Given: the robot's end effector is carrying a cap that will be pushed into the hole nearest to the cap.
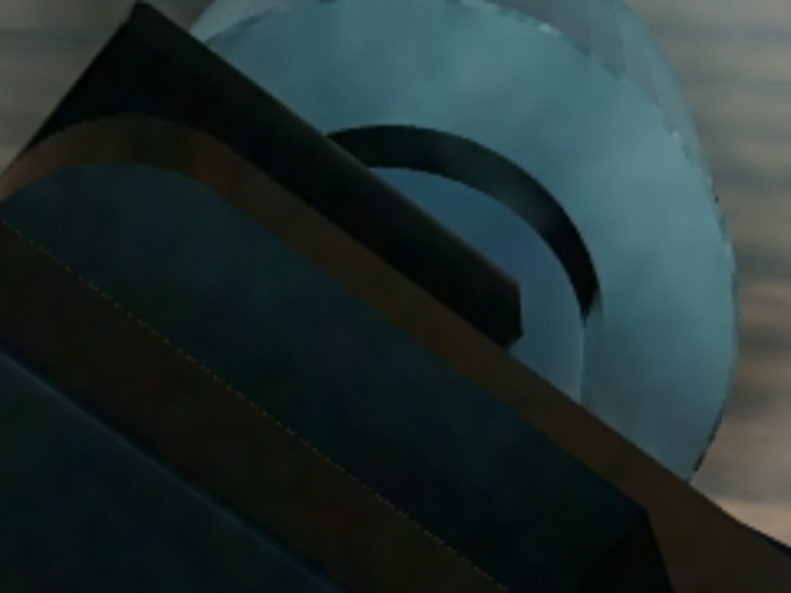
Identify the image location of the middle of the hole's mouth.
[393, 326]
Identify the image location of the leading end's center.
[392, 334]
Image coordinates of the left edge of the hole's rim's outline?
[189, 286]
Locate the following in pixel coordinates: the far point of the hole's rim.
[358, 511]
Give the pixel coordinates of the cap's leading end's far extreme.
[364, 481]
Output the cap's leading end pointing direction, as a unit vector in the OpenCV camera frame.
[0.13, -0.46, 0.88]
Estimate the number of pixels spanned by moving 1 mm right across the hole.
11.4
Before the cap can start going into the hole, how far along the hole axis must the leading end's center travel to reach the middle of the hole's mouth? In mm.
6 mm
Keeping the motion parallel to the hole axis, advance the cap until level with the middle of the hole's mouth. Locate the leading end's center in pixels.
[397, 307]
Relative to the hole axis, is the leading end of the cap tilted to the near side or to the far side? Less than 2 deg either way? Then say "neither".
Near side
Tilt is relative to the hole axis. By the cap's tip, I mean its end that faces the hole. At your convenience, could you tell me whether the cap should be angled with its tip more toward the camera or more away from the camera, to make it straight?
Away
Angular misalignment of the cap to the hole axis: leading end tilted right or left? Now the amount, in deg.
Right, 0.7 deg
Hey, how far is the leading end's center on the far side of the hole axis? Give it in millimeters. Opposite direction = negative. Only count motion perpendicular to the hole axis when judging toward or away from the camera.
-2
